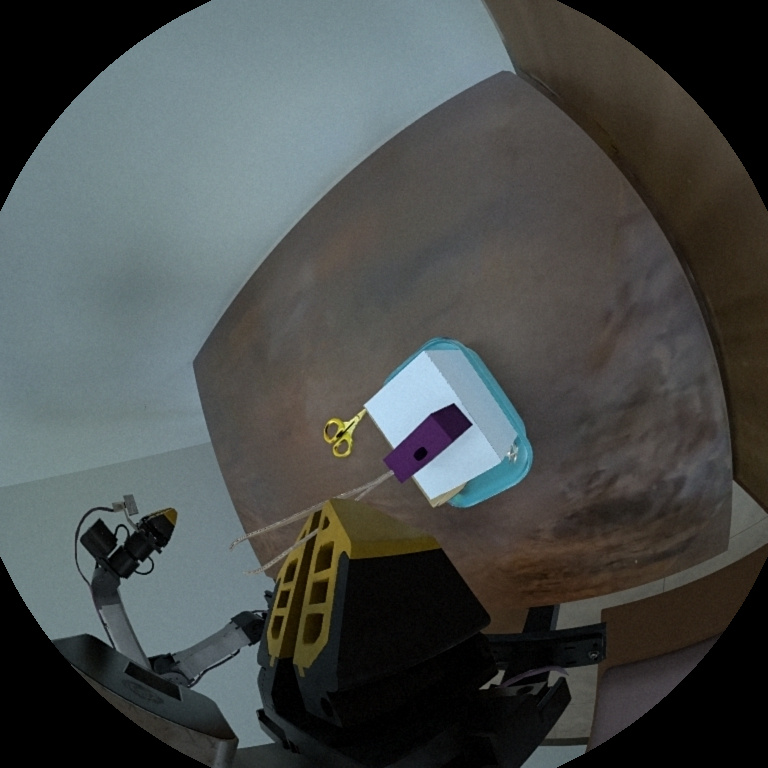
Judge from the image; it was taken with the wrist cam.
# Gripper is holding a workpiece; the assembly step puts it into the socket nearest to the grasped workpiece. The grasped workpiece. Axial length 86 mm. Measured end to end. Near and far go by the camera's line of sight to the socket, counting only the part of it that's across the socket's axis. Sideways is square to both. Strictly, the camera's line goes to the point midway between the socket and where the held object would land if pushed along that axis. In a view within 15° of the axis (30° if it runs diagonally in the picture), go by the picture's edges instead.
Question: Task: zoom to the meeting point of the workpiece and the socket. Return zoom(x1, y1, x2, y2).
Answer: zoom(360, 420, 460, 520)
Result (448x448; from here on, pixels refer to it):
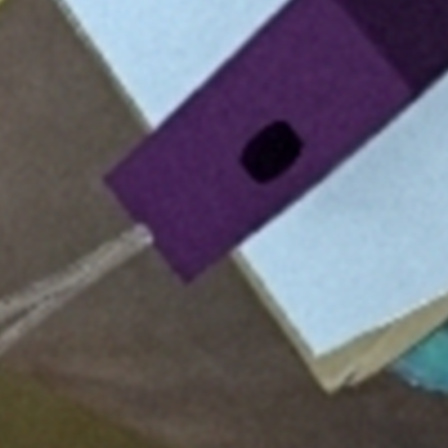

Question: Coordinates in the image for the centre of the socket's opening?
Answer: [271, 152]

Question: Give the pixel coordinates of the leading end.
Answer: [141, 236]

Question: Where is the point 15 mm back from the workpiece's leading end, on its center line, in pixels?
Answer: [61, 287]

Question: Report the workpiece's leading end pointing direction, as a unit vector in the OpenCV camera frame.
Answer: [0.57, -0.12, 0.82]

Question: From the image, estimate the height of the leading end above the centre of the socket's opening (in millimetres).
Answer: 25.5

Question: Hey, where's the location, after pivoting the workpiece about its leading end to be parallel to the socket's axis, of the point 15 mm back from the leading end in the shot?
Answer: [62, 286]

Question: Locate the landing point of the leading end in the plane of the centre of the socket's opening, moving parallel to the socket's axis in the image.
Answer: [249, 165]

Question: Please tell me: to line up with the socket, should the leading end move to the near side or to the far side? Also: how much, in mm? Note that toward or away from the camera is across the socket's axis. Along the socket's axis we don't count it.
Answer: 3.8 mm to the near side

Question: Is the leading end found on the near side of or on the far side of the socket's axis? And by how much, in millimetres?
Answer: 3.8 mm to the far side

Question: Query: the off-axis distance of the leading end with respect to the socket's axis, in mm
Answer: 3.8
